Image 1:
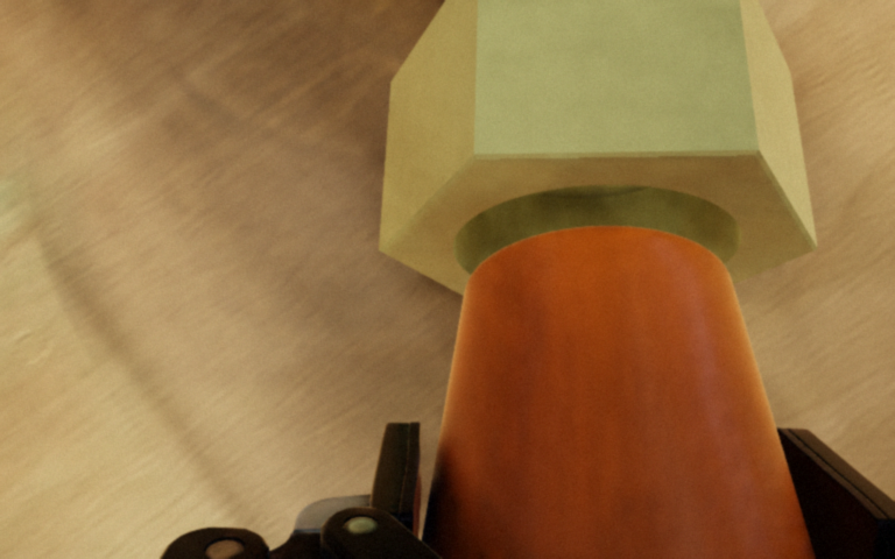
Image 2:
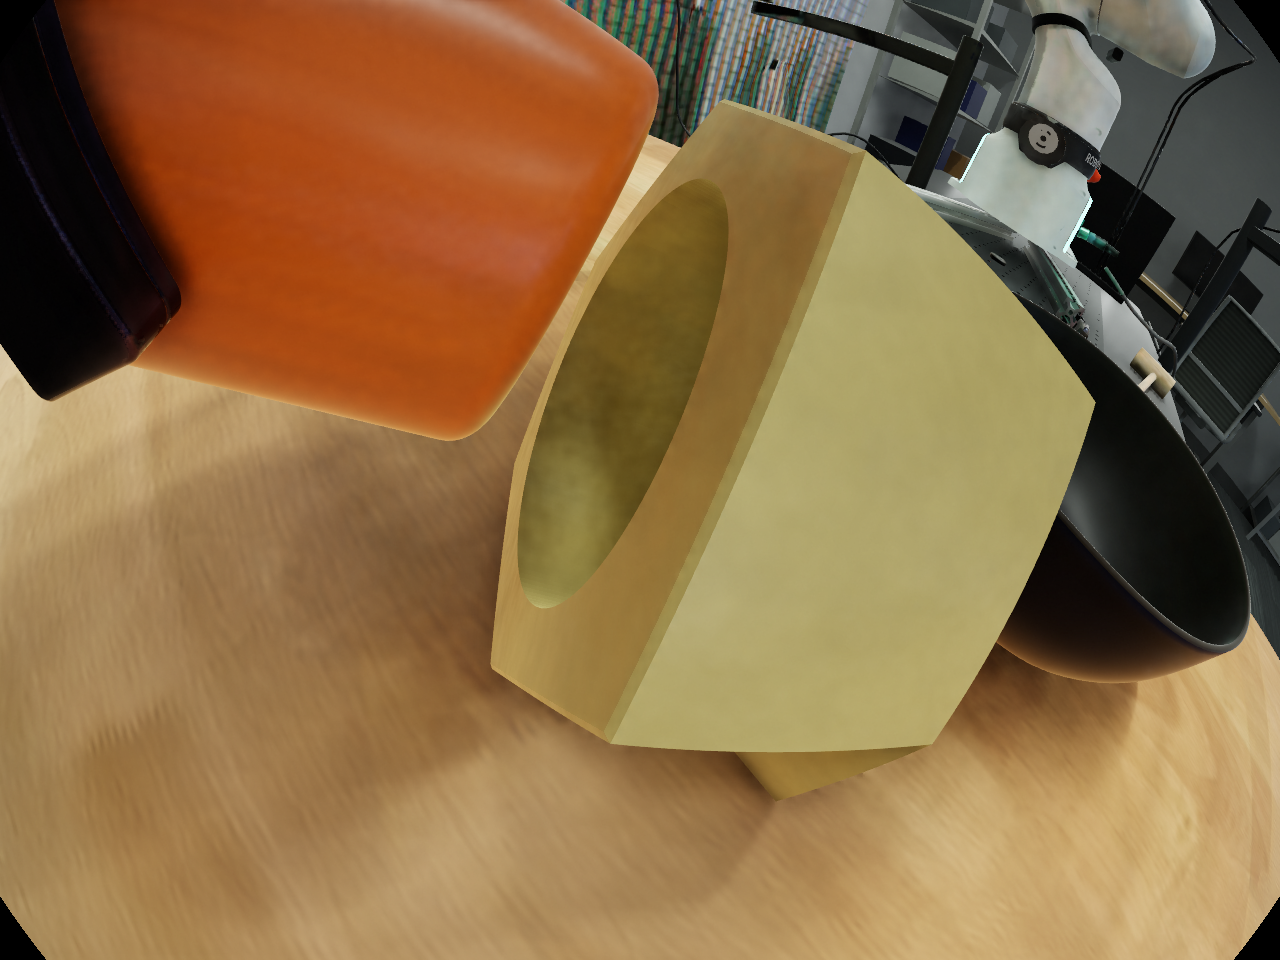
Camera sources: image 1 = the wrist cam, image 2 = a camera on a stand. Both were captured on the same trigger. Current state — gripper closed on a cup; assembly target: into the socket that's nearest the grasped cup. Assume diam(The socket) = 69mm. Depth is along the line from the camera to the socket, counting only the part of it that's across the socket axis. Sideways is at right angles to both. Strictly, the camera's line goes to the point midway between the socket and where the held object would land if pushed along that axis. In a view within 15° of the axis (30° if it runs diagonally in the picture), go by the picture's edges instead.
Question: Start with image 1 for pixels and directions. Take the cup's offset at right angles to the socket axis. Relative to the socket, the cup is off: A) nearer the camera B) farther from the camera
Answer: A

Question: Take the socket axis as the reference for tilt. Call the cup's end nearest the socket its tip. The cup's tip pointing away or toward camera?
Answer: away

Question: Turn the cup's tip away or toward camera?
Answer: toward

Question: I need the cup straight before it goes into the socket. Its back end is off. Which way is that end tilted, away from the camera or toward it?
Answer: Toward the camera.
